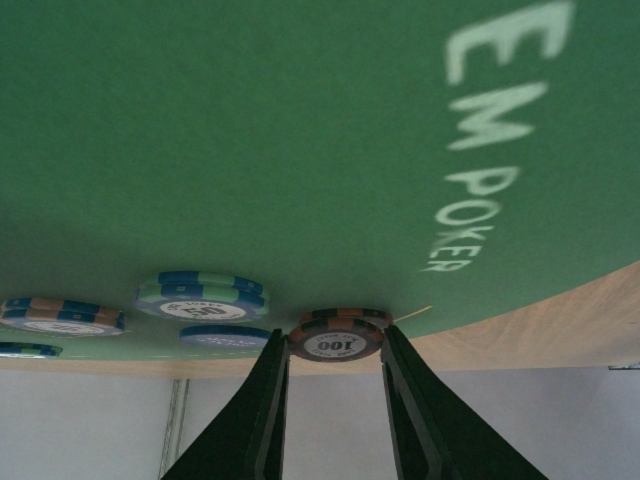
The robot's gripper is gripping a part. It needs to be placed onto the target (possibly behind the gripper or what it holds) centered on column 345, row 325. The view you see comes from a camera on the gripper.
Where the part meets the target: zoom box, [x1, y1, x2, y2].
[210, 210, 450, 450]
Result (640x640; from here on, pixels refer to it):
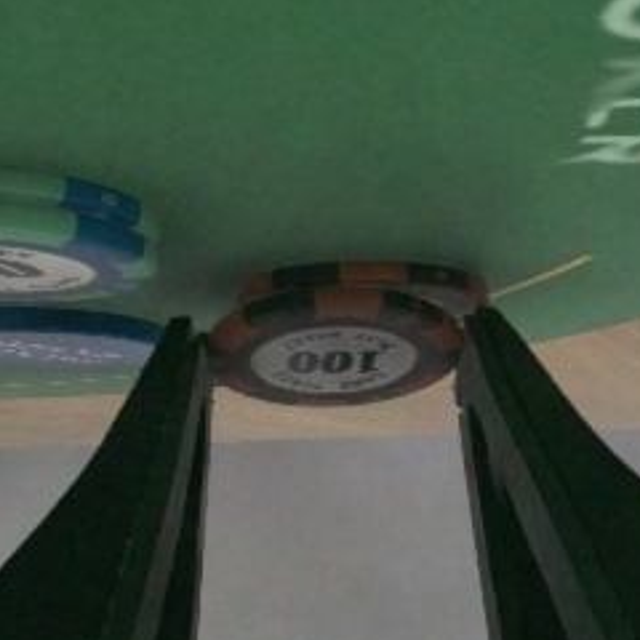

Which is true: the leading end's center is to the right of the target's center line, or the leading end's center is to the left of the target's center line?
left

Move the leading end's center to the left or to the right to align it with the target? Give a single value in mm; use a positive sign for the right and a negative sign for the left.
5

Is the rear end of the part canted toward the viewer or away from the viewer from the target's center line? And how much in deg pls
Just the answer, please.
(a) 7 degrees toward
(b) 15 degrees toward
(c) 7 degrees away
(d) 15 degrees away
b

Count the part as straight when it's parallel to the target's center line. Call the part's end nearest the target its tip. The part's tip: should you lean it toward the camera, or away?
toward

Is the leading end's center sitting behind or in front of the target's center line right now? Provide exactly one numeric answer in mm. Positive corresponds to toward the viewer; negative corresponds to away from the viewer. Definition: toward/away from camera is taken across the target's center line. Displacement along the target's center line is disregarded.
0
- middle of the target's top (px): (362, 309)
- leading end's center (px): (333, 342)
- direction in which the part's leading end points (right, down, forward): [-0.02, -0.77, 0.64]
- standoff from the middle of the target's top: 5 mm
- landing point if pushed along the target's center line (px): (332, 309)
